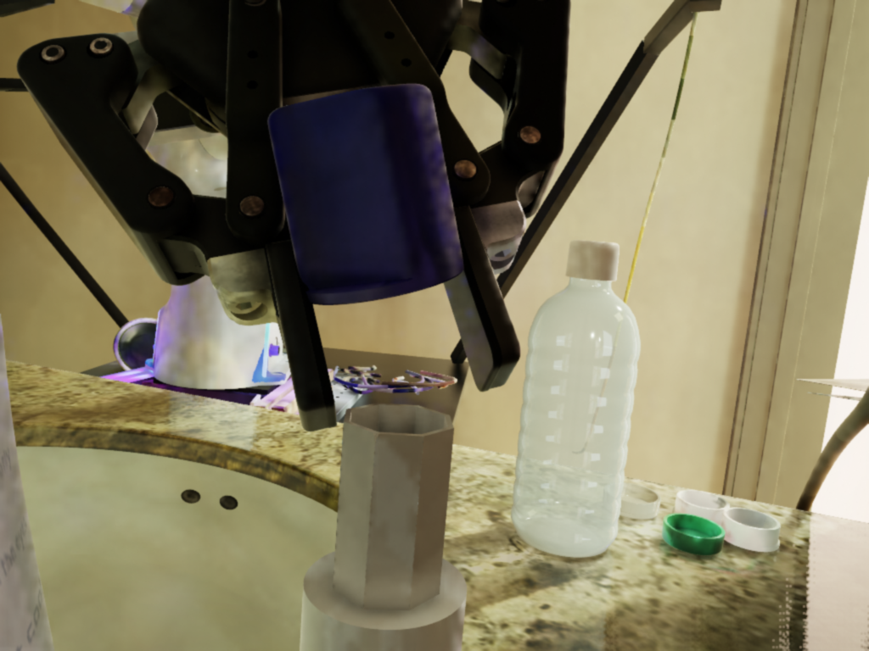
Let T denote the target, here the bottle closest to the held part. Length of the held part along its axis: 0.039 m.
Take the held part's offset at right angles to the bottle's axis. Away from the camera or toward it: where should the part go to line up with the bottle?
Toward it
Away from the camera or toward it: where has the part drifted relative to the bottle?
Away from it
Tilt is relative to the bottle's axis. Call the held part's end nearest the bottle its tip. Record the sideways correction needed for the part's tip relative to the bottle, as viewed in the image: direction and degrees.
Left, 14.9°
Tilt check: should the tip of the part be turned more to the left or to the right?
left
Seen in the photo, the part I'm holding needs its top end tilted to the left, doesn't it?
No
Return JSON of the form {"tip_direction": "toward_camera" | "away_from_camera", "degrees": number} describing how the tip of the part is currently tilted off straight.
{"tip_direction": "away_from_camera", "degrees": 5.6}
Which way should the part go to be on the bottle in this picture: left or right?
right
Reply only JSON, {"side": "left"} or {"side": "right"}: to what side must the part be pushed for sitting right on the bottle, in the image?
{"side": "right"}
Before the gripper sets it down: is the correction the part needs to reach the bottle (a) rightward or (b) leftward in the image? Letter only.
a
